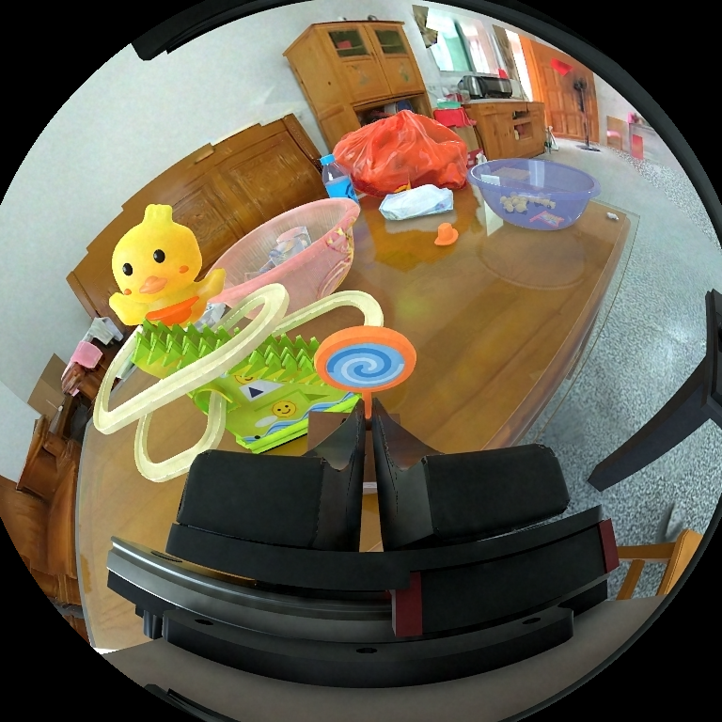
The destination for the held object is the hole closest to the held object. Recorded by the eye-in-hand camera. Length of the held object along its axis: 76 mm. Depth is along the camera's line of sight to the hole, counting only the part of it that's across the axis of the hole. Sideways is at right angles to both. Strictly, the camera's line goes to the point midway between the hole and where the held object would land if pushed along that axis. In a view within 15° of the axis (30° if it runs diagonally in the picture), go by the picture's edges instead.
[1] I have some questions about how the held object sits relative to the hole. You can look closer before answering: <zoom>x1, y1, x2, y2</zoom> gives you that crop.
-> <zoom>310, 330, 460, 480</zoom>
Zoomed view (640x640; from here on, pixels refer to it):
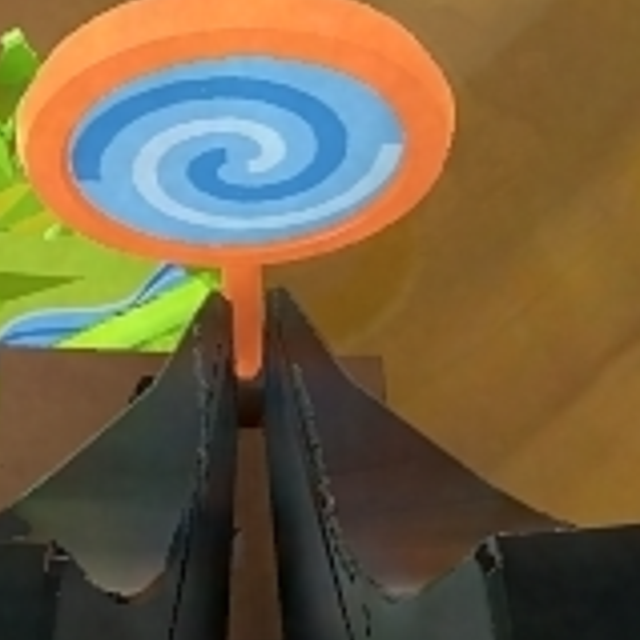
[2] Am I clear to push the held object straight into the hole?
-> No. Swing the held object's rear end 12 degrees right, pivoting on its leading end. Move the held object 1 mm left and 6 mm towards the camera. Then guide it straight in.
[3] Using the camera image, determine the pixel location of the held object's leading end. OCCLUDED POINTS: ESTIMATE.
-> [244, 366]
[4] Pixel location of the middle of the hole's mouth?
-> [217, 402]
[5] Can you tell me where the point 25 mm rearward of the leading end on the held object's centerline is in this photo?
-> [241, 282]
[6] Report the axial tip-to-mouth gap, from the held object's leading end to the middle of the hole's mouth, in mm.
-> 3 mm
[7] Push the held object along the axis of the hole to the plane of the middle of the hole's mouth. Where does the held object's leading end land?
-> [241, 373]
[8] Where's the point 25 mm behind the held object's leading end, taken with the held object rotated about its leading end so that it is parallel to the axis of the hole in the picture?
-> [284, 296]
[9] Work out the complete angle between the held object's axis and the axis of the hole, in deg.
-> 12 degrees
